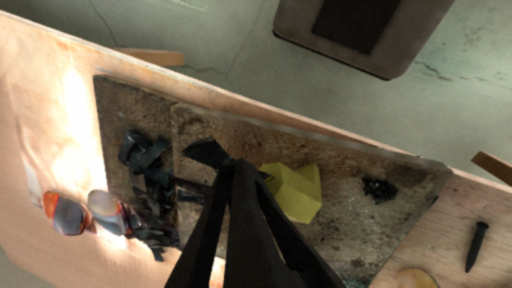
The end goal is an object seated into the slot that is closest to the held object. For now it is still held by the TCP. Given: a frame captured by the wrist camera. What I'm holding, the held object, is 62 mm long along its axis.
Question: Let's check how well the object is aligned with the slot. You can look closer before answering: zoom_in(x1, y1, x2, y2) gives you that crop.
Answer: zoom_in(180, 90, 320, 230)
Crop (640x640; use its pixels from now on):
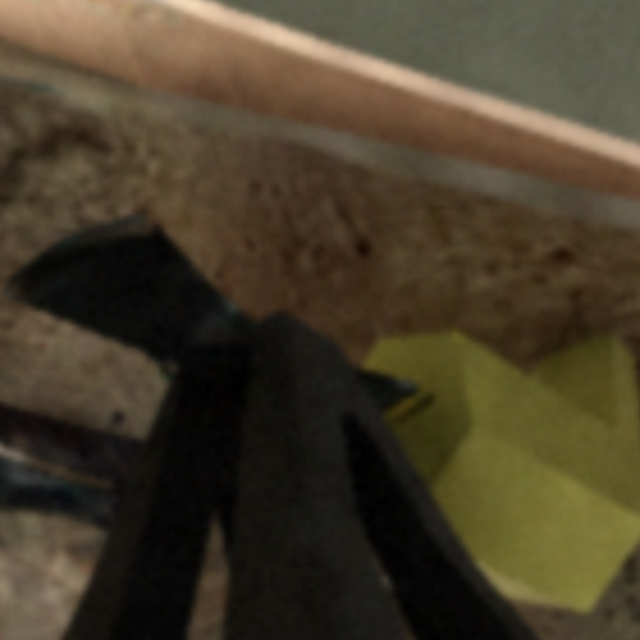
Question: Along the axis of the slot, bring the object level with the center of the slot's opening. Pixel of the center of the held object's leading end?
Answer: (388, 424)
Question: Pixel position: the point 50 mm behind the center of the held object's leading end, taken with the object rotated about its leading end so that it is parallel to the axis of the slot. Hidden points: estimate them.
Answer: (90, 269)
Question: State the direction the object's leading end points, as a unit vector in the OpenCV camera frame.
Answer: [0.56, 0.43, 0.71]
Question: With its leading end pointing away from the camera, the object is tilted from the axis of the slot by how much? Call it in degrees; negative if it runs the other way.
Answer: 16
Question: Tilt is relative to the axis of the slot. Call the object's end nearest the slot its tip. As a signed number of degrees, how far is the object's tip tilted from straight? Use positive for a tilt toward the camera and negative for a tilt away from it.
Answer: -16°
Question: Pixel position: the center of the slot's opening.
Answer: (389, 425)
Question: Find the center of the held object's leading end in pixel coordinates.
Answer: (373, 416)
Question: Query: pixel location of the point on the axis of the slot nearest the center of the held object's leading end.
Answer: (374, 417)
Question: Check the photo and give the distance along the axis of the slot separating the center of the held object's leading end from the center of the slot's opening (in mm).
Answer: 3.4 mm
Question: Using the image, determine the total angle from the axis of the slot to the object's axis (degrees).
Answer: 16°
